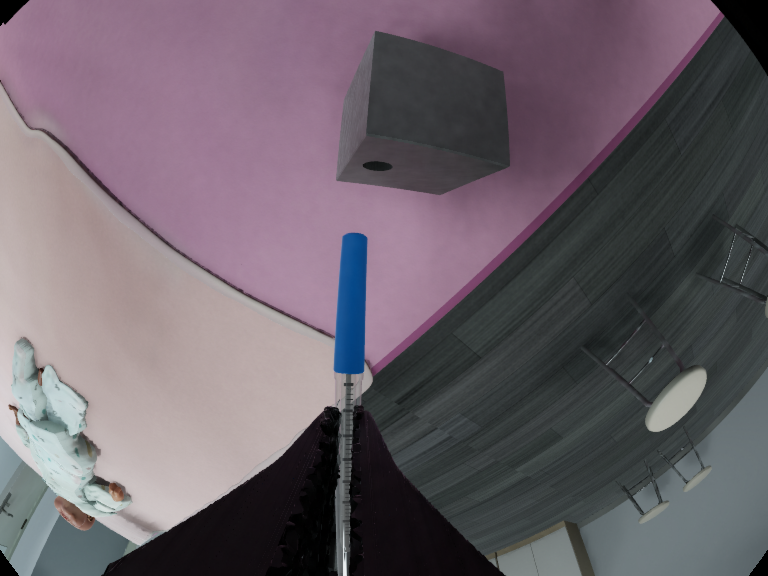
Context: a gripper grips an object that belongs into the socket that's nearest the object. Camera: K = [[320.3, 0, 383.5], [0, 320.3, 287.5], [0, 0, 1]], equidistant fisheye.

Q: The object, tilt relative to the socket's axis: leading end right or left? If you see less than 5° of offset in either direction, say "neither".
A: neither

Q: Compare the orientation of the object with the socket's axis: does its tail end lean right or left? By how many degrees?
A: right, 0.3°

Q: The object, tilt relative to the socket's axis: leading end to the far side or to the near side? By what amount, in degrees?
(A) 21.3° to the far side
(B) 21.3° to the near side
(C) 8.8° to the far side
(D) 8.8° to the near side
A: C

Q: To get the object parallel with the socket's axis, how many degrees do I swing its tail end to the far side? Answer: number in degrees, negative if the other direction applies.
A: 8.8

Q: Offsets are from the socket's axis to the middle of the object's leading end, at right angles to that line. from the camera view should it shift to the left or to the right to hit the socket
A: to the right

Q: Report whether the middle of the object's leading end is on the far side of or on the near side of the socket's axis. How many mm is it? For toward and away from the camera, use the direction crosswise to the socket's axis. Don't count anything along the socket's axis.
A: near side, 2.3 mm

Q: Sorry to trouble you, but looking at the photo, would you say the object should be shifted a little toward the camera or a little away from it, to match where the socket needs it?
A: away
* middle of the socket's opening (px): (377, 166)
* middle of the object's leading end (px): (355, 235)
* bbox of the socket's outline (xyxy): [362, 161, 392, 170]
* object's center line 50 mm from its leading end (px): (347, 400)
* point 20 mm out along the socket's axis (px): (373, 226)
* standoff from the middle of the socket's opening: 23.2 mm
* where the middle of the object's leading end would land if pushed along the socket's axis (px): (359, 163)
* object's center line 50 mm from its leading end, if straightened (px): (348, 393)
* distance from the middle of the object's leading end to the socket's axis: 6.1 mm
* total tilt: 8.8°
